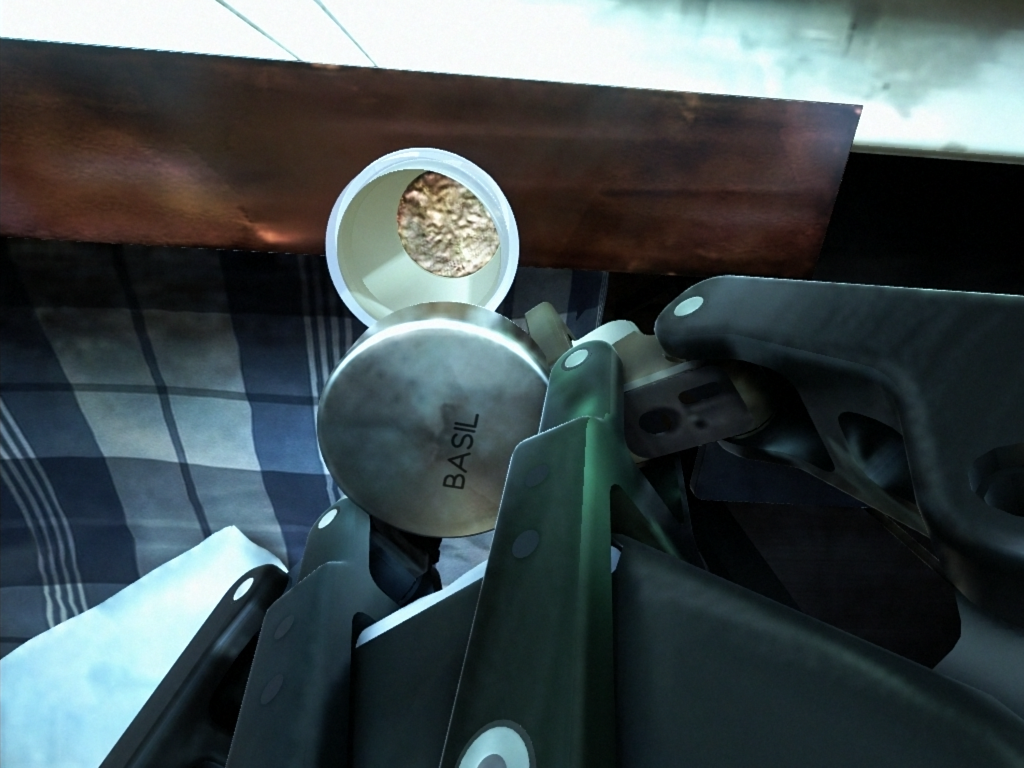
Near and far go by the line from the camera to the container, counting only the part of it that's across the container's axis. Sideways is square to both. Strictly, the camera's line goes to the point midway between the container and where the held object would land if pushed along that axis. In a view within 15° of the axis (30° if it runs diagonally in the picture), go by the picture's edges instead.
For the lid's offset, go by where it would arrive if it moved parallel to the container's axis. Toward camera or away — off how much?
22.5 mm away from the camera.

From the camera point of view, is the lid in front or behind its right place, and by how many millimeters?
Behind, 22.5 mm

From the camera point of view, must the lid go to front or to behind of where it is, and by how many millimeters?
To front, 22.5 mm

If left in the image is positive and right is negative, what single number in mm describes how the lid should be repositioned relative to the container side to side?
+16.2 mm

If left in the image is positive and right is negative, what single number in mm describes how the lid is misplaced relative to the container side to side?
-16.2 mm
